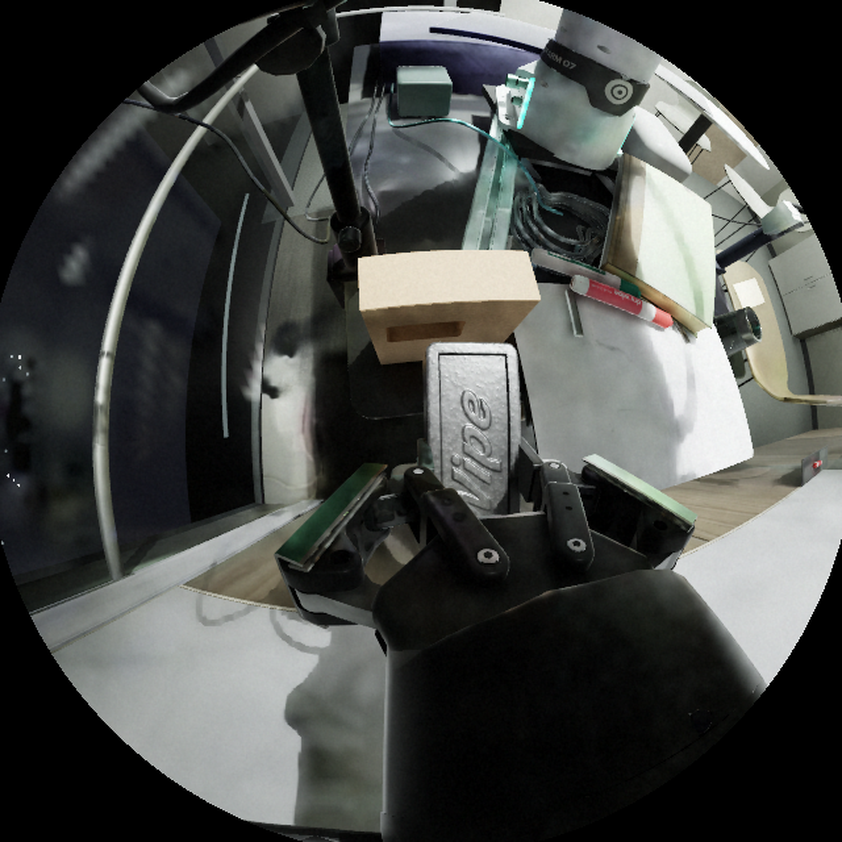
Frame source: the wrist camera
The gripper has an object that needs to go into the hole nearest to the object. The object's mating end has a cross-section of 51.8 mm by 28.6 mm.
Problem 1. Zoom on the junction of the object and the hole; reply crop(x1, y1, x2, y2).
crop(280, 170, 660, 550)
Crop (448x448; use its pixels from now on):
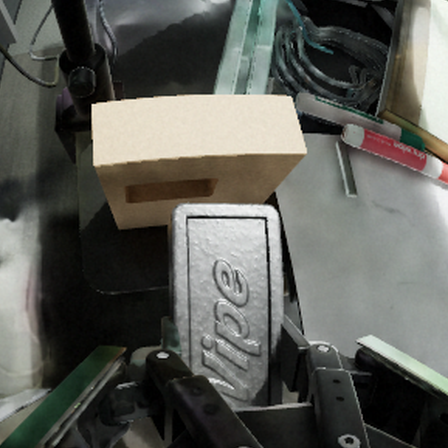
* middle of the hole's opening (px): x=170, y=191
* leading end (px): x=220, y=208
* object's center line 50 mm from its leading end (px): x=224, y=311
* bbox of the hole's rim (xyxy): [122, 177, 219, 204]
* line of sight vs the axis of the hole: 69°
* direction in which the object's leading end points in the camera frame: [-0.02, -1.00, 0.04]
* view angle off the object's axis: 74°
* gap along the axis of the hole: 21.3 mm
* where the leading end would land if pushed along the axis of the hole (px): x=214, y=169
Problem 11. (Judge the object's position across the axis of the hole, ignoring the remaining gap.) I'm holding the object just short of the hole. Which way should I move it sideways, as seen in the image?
Left.
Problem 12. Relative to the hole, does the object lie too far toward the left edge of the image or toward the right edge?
It lies too far toward the right edge.
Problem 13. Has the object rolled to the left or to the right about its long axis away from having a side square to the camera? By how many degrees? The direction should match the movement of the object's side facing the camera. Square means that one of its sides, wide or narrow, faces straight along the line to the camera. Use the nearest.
right, 10°
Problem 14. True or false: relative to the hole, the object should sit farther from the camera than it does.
True
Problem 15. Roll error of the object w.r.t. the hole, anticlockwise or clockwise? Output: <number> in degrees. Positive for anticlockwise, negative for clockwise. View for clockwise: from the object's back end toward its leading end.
1
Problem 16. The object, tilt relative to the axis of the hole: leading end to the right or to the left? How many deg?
right, 5°
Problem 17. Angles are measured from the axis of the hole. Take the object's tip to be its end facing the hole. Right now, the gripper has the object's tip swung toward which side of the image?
Right
